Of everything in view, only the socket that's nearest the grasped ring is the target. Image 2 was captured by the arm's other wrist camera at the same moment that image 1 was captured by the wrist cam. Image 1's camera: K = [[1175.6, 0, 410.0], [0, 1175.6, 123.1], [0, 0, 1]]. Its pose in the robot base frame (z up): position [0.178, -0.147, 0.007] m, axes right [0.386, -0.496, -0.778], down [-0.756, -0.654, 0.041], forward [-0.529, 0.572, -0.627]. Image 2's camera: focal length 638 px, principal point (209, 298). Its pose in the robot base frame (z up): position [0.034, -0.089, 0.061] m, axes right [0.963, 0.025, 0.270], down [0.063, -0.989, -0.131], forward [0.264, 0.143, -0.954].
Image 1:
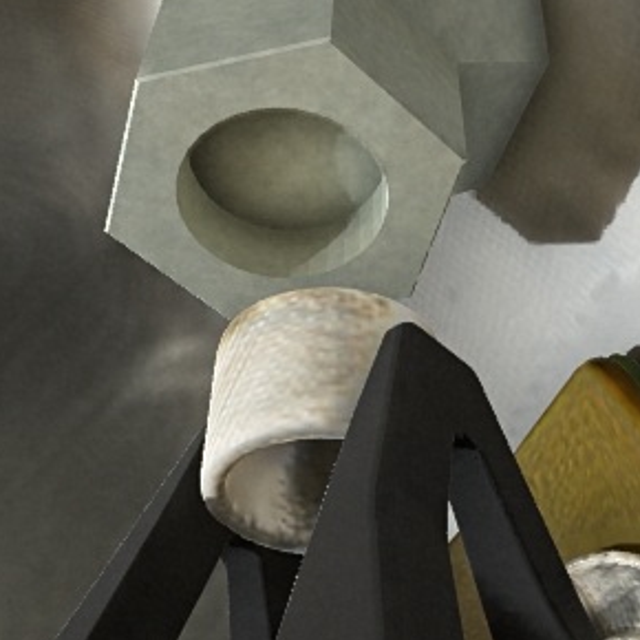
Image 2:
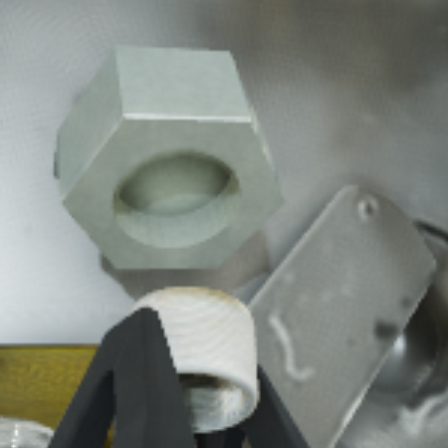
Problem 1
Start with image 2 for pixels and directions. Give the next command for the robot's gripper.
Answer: Tilt the grasped ring's rear end 8.9° to the right, pivoting on its leading end. Move the grasped ring 2.3 mm to the right and 8.5 mm nearer to the camera. Then guide it straight in.
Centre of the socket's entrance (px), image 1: (282, 197)
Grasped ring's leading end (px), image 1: (330, 357)
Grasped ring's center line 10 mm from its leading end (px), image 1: (327, 422)
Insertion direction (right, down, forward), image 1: [-0.02, -0.55, 0.84]
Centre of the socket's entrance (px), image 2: (177, 202)
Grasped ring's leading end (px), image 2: (189, 325)
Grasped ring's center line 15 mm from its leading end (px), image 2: (188, 382)
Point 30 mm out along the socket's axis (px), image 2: (194, 295)
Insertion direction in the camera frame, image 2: [-0.16, -0.77, 0.62]
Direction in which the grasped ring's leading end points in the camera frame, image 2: [0.00, -0.79, 0.61]
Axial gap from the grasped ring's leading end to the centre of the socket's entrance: 31.5 mm
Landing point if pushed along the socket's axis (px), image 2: (172, 228)
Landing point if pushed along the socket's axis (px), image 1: (338, 211)
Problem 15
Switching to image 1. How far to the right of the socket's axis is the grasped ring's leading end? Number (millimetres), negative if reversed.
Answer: 8.6
